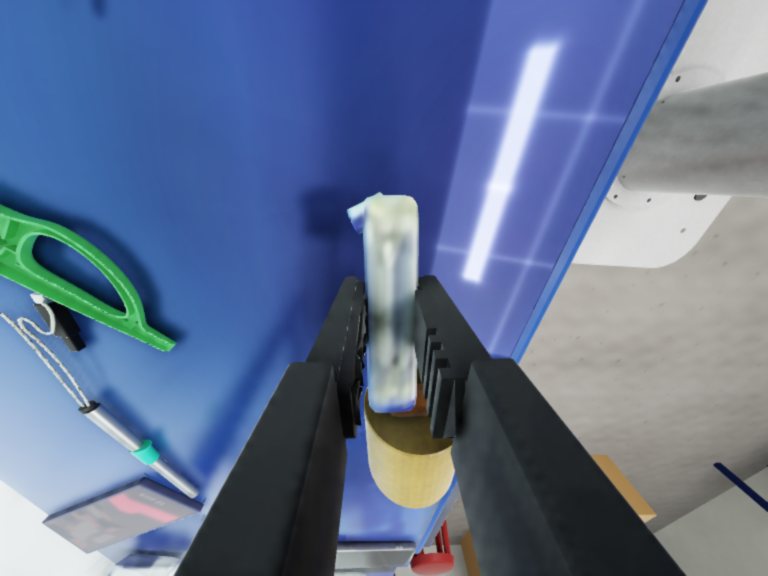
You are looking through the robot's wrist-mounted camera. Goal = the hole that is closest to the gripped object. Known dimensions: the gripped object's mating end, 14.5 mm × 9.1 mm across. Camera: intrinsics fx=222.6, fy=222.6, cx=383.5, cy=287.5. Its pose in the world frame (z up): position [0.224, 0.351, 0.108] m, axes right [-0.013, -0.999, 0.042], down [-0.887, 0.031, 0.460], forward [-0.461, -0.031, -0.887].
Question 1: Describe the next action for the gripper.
Swing the gripped object's rear end 3 degrees right and 18 degrees towards the camera, pivoting on its leading end. Move the gripped object 7.0 mm right and 3.9 mm away from the camera. Then slide it straight in.

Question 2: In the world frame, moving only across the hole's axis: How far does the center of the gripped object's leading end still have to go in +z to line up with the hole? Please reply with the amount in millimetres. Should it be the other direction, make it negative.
-2.7

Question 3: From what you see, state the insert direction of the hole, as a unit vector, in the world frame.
[-1.00, 0.00, 0.00]

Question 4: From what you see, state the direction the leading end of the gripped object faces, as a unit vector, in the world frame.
[-0.95, 0.00, 0.31]
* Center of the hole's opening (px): (414, 398)
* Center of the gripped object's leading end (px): (392, 405)
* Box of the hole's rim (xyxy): [389, 384, 442, 415]
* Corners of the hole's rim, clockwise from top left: (389, 386), (434, 384), (442, 412), (392, 415)
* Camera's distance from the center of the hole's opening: 8.2 cm
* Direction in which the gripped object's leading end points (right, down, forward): [0.02, 0.99, 0.16]
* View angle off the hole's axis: 37 degrees
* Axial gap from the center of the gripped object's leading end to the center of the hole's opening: 1.1 mm
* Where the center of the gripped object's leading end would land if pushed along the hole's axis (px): (392, 407)
